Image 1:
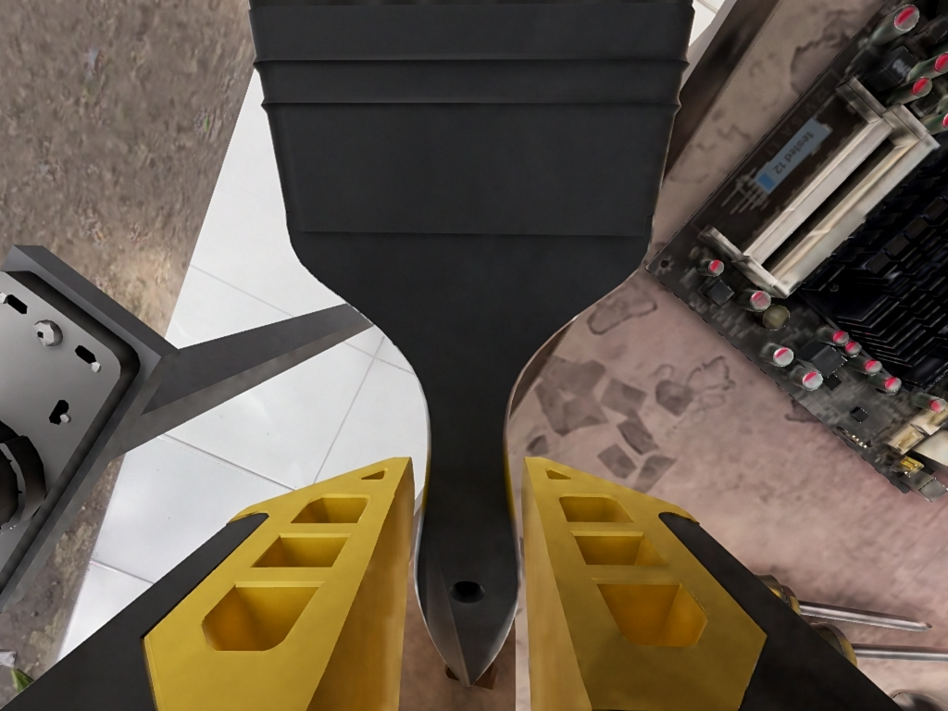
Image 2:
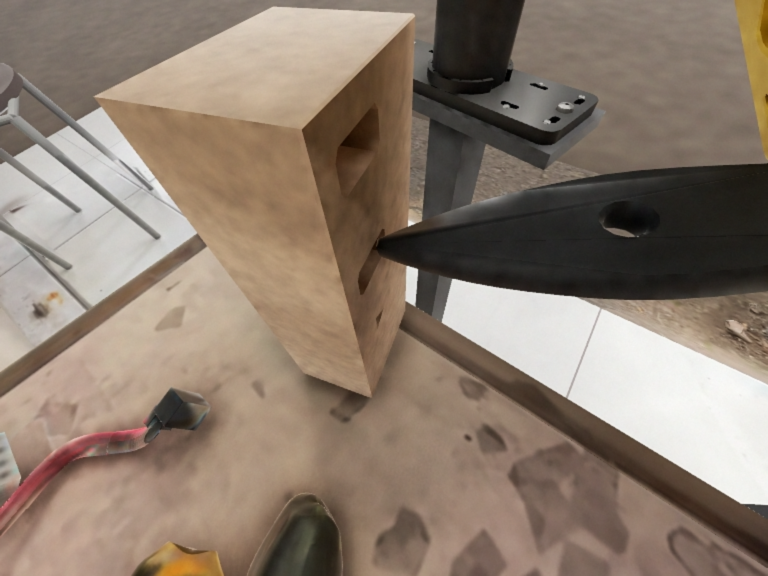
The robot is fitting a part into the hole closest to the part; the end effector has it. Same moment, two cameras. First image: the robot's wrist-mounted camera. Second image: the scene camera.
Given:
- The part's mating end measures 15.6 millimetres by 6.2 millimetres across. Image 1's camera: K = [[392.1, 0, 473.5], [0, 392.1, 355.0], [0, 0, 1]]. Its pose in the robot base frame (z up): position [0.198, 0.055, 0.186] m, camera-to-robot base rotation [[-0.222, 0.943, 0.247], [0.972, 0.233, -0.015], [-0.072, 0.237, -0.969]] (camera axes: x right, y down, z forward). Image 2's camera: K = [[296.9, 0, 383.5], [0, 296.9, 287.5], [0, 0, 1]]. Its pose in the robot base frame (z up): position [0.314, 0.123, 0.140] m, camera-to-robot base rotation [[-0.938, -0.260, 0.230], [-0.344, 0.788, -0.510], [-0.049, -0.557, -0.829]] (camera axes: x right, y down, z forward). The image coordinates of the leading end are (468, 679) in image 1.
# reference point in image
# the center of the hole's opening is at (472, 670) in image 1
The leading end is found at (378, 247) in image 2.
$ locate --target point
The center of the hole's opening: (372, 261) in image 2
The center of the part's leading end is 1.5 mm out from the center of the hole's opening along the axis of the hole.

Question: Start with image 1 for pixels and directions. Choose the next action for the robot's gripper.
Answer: Tilt the part's rear end 9° to the right and 14° away from the viewer, pivoting on its leading end. Turn it 4° clockwise, as seen from its rear end. Shift the part 4.6 mm away from the viewer. Then push it straight in.
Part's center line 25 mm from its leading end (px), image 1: (468, 635)
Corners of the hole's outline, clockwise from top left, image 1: (448, 649), (498, 663), (497, 691), (443, 676)
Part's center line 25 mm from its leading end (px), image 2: (480, 241)
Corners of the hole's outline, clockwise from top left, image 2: (384, 224), (385, 248), (361, 298), (356, 277)
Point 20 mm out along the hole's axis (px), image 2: (446, 280)
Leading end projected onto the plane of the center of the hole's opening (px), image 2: (373, 246)
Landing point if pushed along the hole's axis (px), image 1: (467, 682)
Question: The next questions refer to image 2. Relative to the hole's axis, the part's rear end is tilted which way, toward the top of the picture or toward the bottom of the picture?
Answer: Up
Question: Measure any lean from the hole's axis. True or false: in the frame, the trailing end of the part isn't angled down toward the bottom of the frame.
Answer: True
